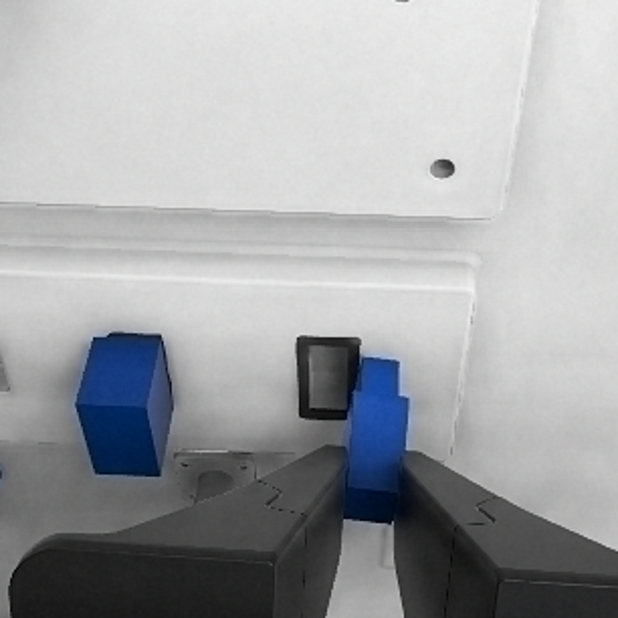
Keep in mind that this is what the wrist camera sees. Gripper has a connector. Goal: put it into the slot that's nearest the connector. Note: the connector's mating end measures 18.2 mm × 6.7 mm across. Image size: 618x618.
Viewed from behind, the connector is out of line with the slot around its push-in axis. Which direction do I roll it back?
Counterclockwise
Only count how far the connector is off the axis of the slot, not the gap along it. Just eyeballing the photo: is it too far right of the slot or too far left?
It's too far right.
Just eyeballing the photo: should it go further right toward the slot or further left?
It should go further left.
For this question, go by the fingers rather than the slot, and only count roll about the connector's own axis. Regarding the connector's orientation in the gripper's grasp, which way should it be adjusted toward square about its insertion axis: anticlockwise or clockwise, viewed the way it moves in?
Anticlockwise
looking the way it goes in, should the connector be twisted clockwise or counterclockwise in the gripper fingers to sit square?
counterclockwise
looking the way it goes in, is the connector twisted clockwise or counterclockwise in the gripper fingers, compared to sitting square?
clockwise
